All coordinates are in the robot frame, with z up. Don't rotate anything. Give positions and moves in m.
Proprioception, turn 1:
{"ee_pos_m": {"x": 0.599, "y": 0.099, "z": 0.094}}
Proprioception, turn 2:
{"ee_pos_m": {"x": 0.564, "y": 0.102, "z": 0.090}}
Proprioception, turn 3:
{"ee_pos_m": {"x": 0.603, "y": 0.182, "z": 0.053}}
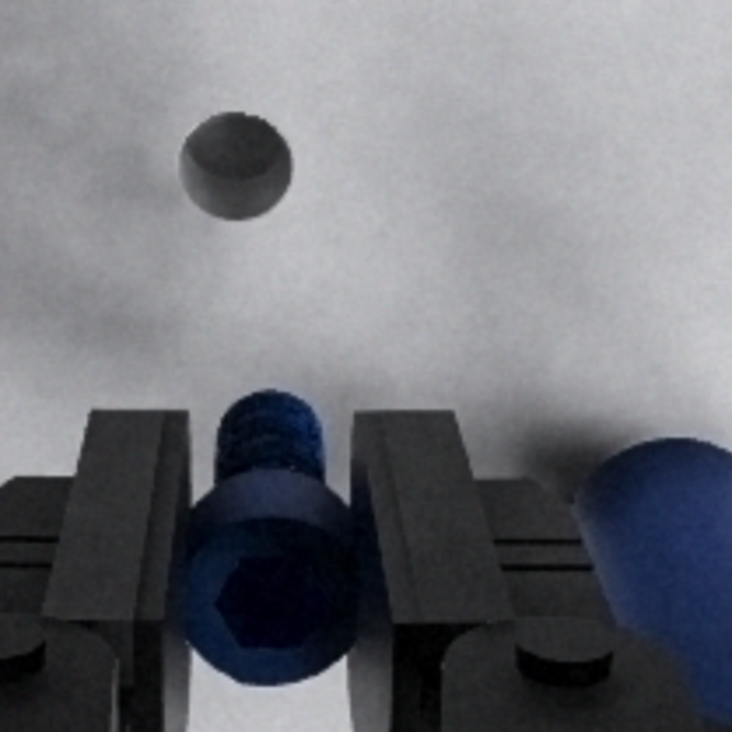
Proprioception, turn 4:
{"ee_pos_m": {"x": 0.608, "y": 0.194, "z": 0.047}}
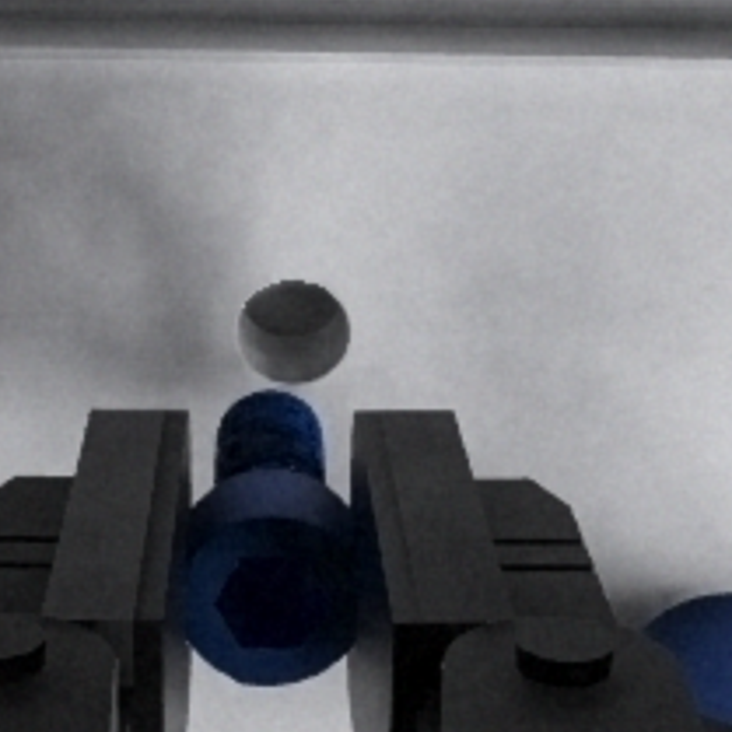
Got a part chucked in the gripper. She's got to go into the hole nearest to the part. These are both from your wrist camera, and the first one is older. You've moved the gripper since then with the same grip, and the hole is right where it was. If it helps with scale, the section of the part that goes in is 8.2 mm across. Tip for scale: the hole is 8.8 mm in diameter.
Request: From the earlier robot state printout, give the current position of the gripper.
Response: {"x": 0.608, "y": 0.194, "z": 0.047}
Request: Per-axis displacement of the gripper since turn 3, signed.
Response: {"x": 0.005, "y": 0.012, "z": -0.006}
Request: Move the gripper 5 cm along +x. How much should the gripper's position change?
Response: {"x": 0.050, "y": 0.000, "z": 0.000}
